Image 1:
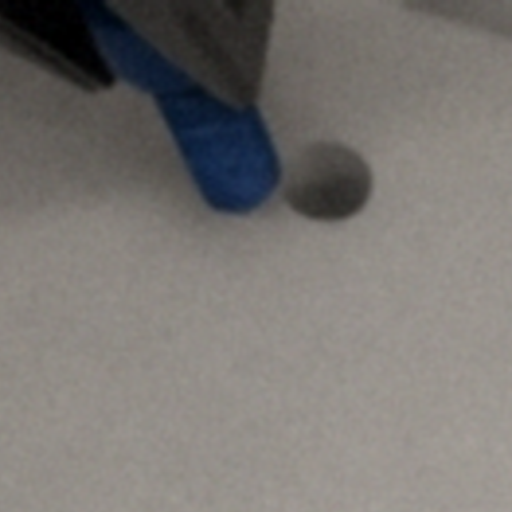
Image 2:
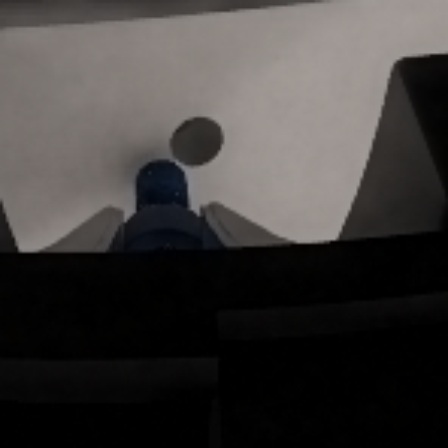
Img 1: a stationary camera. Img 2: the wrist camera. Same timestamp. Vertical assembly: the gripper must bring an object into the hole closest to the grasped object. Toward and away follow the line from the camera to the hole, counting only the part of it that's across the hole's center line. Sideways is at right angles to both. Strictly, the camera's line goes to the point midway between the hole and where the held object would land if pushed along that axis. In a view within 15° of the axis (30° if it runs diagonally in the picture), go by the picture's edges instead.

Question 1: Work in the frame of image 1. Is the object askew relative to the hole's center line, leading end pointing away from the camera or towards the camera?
Towards

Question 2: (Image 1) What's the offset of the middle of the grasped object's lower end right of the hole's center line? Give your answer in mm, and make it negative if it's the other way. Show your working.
Leading end at (240, 177), hole at (325, 180)
Gap along the axis ≈ 3.5 mm
Pushed straight in, it lands at (241, 197)
Its miss has a component of 84.8 px left
Scale that way ≈ 10.24 px/mm
Offset = 84.8 / 10.24 = 8.3 mm
Answer: -8.3

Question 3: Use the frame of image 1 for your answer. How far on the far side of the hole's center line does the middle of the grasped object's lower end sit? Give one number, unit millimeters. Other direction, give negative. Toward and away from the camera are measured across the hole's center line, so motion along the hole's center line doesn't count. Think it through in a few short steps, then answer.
Image 1: leading end at (240, 177), hole at (325, 180)
Image 2: leading end at (160, 180), hole at (197, 142)
Let g be the gap along the axis, d the offset away from image 1's camera, and s the offset to the right in image 1
s ≈ -8.3 mm
In image 1 it looks -0.1 mm out along the axis: 0.54 g + 0.84 d + 0.03 s = -0.1
In image 2 it looks 1.2 mm out along the axis: 0.5 g - 0.82 d + 0.27 s = 1.2
Solving: g = 3.5 mm, d = -2.1 mm
Answer: -2.1

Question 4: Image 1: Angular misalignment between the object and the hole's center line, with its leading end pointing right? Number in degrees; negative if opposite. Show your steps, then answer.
Leading end at (240, 177)
10 mm back along its center line: (209, 110)
If it were straight, that would be at (237, 116)
The difference has a component of 27.6 px left
At about 10.96 px/mm, that's 27.6 / 10.96 = 2.5 mm
Its tail end leans asin(2.5 / 10) = 14° that way, so its leading end points right
Answer: 14
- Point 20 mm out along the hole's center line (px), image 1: (327, 55)
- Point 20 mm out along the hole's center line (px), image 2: (240, 191)
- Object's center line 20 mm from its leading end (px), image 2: (163, 238)
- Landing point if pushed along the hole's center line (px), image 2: (154, 172)

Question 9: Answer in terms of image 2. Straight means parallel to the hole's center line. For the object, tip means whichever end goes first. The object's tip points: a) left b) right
b

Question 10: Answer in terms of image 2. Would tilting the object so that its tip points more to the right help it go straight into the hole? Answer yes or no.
no
